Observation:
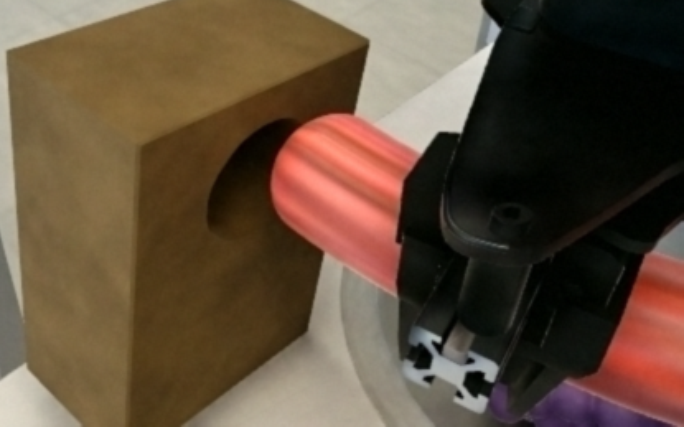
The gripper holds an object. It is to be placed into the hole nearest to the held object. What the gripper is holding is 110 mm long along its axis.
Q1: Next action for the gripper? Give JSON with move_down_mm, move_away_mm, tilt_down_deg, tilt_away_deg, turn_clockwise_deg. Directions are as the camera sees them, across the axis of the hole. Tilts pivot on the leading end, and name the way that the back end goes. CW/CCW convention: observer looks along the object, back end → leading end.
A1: {"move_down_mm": 6.2, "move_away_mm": 8.1, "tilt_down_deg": 9, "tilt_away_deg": -9, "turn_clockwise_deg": 0}
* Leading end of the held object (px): (281, 159)
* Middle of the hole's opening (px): (258, 180)
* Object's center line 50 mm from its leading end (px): (517, 259)
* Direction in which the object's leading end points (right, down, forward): [-0.86, -0.37, 0.36]
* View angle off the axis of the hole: 60°
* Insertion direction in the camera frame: [-0.72, -0.47, 0.51]
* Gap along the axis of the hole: 6.3 mm
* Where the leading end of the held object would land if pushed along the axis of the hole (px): (258, 144)
